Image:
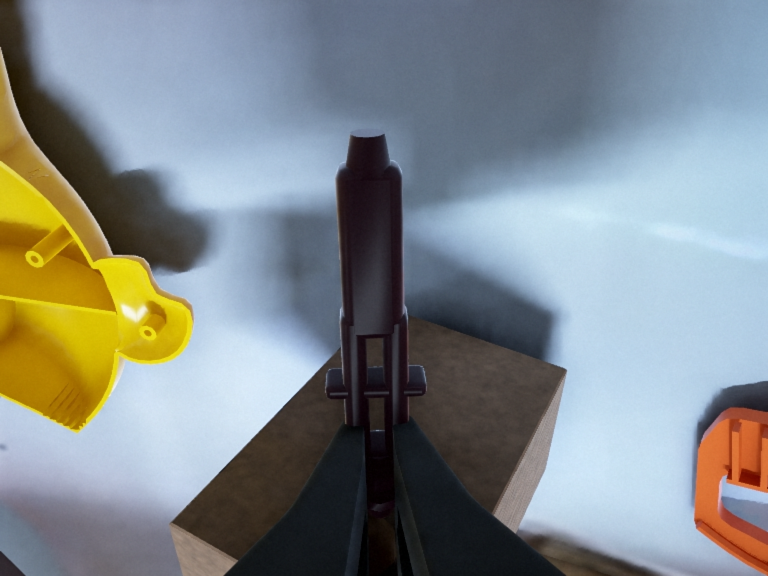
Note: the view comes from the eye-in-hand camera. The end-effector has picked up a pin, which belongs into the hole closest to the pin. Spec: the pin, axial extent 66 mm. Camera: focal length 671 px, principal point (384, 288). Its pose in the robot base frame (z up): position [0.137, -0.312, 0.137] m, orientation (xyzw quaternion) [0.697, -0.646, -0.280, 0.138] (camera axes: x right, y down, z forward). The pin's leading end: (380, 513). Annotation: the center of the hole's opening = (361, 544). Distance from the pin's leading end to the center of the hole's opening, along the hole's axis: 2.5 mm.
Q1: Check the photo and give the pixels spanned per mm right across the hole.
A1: 5.9

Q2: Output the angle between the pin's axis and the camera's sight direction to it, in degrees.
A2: 47

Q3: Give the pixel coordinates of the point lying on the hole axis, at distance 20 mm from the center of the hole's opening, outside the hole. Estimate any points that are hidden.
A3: (360, 465)

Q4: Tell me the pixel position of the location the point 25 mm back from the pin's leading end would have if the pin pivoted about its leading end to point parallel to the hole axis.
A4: (381, 410)

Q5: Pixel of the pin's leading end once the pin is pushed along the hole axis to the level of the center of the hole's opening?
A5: (380, 522)

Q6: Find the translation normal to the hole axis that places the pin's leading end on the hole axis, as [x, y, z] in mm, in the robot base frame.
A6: [0.0, 2.2, 4.8]

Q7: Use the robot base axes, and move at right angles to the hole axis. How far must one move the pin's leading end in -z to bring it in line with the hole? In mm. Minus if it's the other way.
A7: -5

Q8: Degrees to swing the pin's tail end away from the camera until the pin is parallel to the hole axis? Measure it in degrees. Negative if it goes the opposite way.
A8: -10

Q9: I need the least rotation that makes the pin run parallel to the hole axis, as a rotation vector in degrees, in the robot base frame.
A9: [0, -9, -4]

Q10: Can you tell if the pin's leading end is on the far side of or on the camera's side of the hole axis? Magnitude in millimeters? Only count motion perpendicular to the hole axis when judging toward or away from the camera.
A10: 4 mm to the far side

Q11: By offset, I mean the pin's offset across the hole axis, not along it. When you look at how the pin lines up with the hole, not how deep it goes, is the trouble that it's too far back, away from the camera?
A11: Yes

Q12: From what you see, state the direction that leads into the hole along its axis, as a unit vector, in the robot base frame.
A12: [-1.00, 0.00, 0.00]

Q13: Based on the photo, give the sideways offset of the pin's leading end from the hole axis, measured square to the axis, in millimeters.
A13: 5
